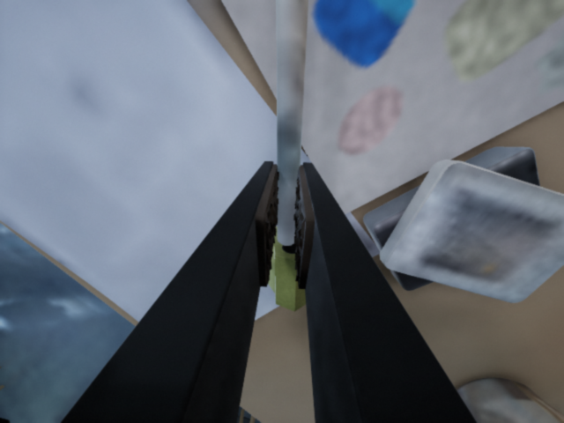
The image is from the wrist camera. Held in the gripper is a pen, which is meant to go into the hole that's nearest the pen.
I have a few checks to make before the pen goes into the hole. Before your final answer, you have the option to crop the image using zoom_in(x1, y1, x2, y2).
zoom_in(240, 180, 350, 290)
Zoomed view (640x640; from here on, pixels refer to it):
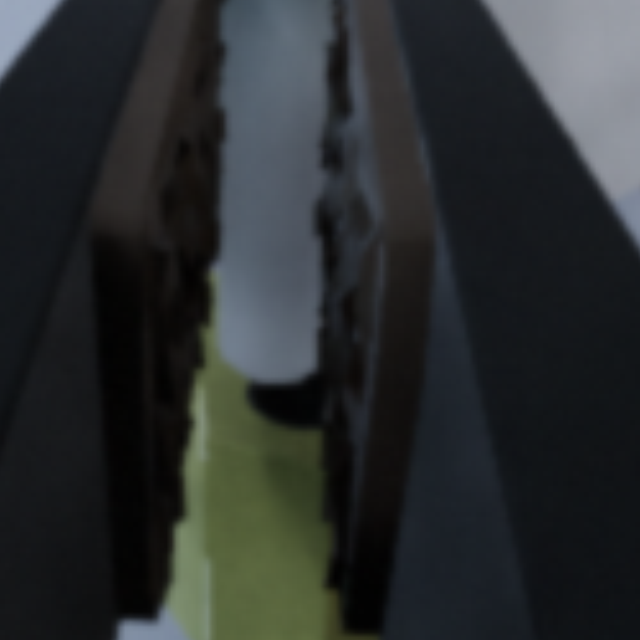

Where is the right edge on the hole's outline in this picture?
[369, 394]

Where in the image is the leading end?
[274, 364]

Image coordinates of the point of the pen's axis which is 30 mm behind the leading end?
[281, 42]

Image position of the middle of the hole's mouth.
[309, 392]

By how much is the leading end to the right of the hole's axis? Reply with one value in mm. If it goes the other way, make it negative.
-3.3

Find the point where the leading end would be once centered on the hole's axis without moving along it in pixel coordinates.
[310, 365]

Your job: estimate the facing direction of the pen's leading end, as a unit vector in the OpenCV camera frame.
[-0.01, 0.92, 0.39]

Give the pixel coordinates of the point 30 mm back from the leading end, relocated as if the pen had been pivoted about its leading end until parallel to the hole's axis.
[278, 39]

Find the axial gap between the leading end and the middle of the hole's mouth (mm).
2.8 mm

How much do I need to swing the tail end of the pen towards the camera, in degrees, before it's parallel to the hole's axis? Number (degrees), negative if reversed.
-2

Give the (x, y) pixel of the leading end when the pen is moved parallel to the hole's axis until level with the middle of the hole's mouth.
[273, 391]

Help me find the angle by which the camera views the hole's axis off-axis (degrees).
57°
